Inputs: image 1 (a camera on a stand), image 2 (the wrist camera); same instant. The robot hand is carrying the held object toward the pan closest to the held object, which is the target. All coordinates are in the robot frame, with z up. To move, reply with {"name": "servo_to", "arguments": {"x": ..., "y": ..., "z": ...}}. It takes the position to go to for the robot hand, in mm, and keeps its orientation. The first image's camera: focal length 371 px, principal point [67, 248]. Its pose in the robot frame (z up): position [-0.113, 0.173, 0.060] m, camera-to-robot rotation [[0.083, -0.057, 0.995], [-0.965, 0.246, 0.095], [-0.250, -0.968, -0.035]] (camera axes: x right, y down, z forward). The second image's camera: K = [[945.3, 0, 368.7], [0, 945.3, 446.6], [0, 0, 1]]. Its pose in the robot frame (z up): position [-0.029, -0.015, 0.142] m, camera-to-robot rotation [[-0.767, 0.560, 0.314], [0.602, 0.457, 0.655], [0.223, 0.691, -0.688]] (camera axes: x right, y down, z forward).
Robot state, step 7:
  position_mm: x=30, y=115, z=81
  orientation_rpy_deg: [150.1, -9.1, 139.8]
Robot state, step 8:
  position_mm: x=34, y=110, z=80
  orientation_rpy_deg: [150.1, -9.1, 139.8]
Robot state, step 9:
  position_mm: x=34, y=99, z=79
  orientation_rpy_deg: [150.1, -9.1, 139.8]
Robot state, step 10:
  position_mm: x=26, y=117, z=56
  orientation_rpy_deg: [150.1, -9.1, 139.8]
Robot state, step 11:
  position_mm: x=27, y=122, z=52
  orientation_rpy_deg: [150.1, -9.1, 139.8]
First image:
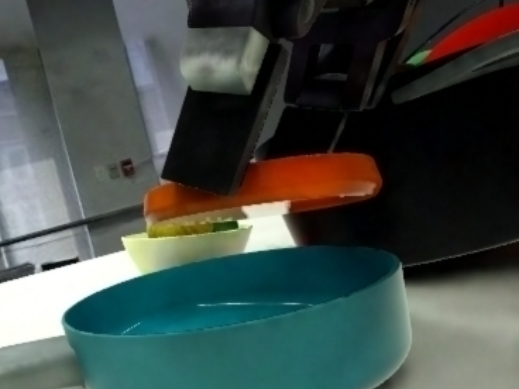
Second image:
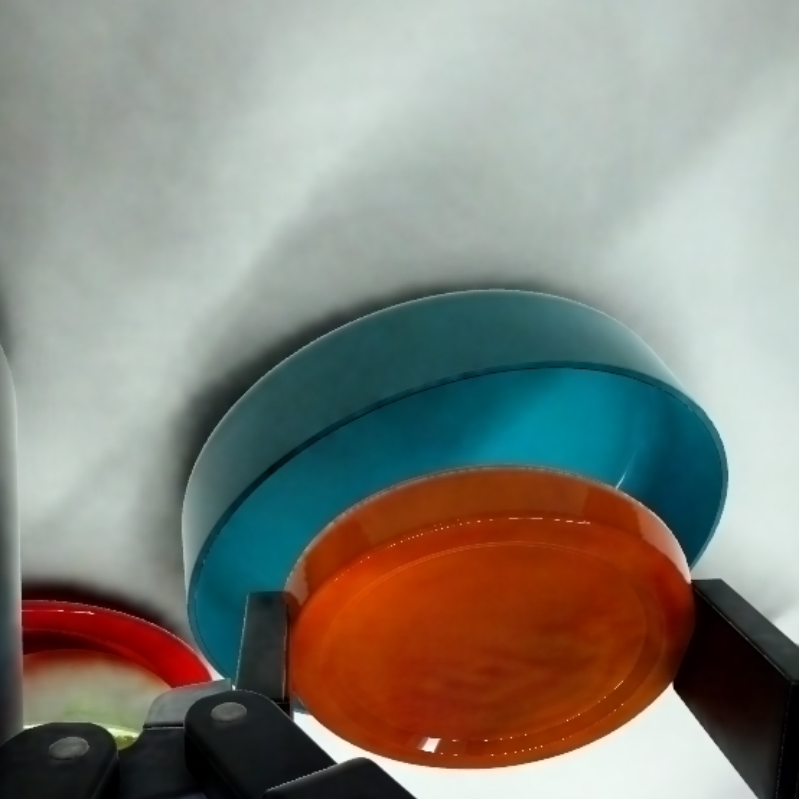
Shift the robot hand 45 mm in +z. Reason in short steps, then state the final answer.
Now at x=27, y=122, z=52
Move by x=0, y=0, z=45
x: 27 + 0 = 27
y: 122 + 0 = 122
z: 52 + 45 = 97
Answer: {"name": "servo_to", "arguments": {"x": 27, "y": 122, "z": 97}}
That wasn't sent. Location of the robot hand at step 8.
x=34, y=110, z=80
